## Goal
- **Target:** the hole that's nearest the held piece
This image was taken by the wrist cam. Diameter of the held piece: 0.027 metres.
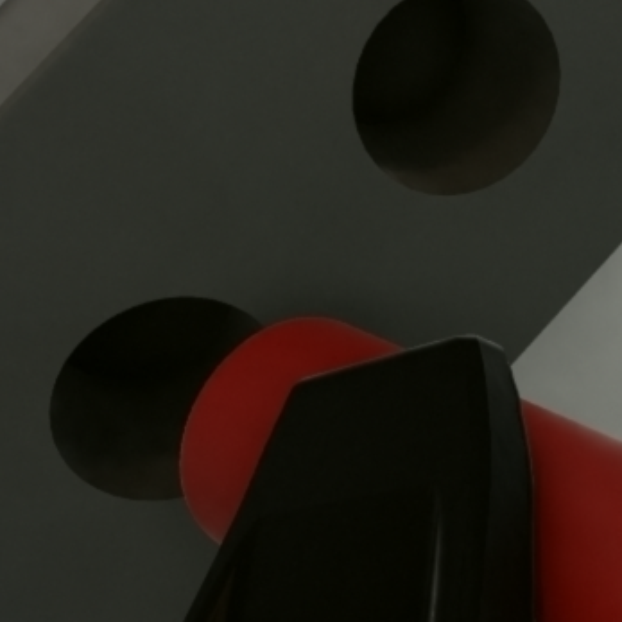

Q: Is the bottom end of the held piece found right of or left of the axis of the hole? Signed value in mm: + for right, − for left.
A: +10

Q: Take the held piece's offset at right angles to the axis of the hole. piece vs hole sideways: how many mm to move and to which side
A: 10 mm, left

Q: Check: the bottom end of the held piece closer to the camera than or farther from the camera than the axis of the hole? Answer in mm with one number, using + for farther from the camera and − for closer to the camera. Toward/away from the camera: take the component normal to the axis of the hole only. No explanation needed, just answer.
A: -1

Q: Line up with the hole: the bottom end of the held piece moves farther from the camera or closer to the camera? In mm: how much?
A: 1 mm farther

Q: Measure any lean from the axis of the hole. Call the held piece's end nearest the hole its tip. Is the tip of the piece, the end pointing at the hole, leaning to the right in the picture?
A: No

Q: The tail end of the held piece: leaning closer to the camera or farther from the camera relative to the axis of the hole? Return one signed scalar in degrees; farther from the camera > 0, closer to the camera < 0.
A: -2

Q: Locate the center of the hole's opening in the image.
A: [173, 401]

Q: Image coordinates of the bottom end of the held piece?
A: [287, 431]

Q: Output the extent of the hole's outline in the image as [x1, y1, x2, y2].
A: [50, 296, 287, 500]

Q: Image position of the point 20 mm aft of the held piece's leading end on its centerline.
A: [396, 494]

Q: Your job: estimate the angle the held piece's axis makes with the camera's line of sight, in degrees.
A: 39

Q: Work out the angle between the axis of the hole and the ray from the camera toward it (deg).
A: 31

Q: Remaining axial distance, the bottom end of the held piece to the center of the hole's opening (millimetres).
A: 18 mm

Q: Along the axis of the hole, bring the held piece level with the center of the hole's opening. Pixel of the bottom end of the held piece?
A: [251, 357]

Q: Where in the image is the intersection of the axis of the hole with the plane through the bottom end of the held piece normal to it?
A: [200, 482]
